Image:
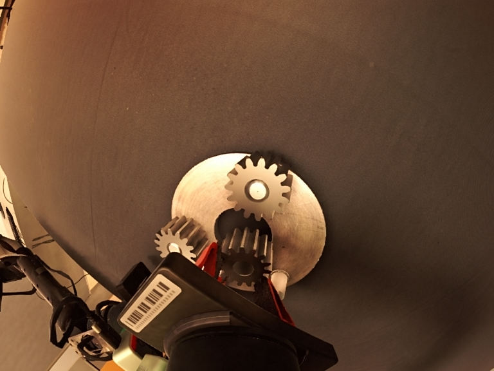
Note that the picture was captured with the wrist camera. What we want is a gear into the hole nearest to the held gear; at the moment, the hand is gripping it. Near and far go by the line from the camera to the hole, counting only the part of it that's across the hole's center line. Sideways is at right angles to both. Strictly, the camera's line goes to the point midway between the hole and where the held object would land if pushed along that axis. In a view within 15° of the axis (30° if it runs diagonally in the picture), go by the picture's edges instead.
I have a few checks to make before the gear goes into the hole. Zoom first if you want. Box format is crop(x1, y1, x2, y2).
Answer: crop(180, 170, 330, 320)
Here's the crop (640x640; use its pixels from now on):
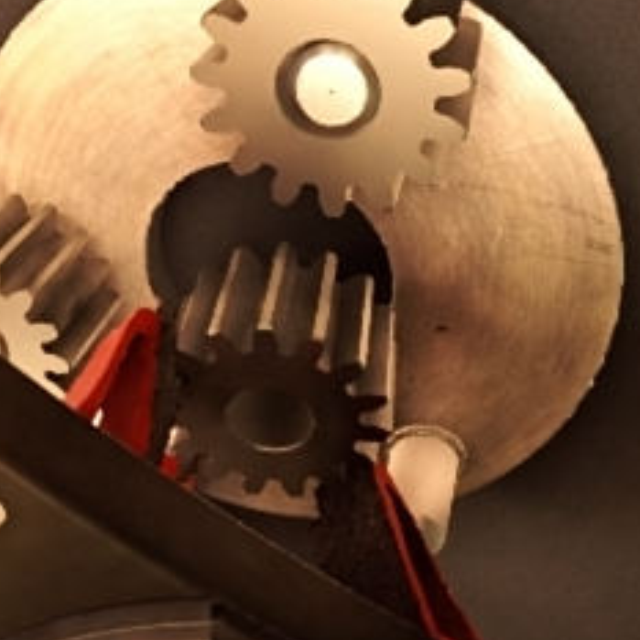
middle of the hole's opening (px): [264, 277]
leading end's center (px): [288, 331]
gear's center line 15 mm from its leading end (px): [277, 381]
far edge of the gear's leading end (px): [253, 401]
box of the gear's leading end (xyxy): [183, 241, 395, 408]
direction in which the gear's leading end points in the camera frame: [0.13, -0.38, 0.92]
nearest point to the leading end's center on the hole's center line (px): [258, 290]
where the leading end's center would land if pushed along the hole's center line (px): [294, 317]
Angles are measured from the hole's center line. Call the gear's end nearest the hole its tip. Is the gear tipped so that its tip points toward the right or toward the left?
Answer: Its tip points toward the left.
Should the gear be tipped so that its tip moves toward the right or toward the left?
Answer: Its tip should move toward the right.
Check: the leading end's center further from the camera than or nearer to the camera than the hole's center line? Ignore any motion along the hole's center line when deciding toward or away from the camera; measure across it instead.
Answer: further
